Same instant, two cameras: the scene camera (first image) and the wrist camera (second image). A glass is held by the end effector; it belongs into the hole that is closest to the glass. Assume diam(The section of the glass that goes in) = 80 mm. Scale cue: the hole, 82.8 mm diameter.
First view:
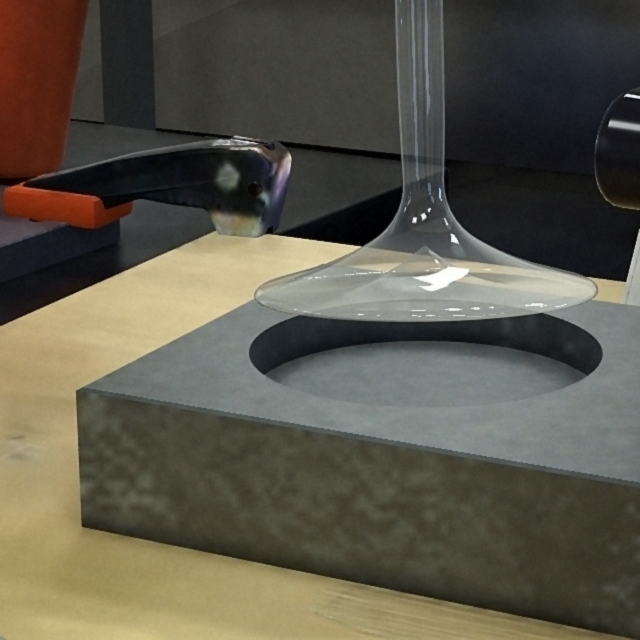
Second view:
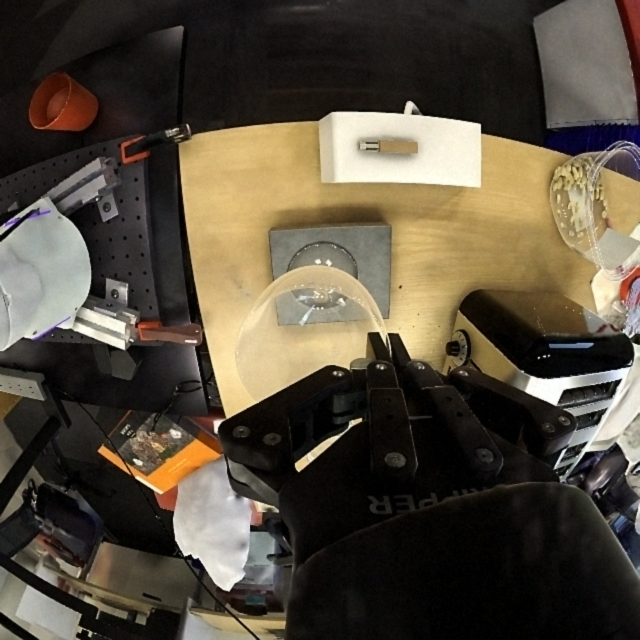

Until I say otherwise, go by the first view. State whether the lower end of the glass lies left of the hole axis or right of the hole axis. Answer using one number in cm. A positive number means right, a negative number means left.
0.0

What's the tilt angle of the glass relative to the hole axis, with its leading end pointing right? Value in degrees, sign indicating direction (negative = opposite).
+1

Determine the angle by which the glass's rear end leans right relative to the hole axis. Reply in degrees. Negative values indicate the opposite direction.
-1

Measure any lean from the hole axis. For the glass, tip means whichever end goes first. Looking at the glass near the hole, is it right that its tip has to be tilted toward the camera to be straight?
No

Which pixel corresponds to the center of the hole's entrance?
[425, 349]

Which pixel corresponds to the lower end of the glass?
[425, 295]

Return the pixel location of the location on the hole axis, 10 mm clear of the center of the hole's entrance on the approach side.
[425, 308]

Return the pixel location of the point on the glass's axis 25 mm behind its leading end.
[423, 188]

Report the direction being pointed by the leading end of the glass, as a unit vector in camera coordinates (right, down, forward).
[0.03, 0.99, 0.16]

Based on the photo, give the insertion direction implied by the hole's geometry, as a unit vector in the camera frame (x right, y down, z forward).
[0.01, 0.96, 0.29]

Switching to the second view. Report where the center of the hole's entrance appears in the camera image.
[322, 276]

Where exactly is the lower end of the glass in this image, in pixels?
[323, 279]

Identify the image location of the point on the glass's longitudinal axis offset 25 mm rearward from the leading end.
[322, 283]

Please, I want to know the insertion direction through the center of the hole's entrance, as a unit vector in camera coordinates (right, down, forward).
[-0.05, -0.42, 0.91]

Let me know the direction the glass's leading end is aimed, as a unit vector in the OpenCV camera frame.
[0.04, -0.32, 0.95]

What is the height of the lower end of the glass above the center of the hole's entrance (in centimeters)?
1.3

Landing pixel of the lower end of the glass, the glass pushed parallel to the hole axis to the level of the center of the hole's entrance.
[322, 275]

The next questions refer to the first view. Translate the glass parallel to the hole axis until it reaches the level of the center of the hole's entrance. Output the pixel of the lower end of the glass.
[425, 349]
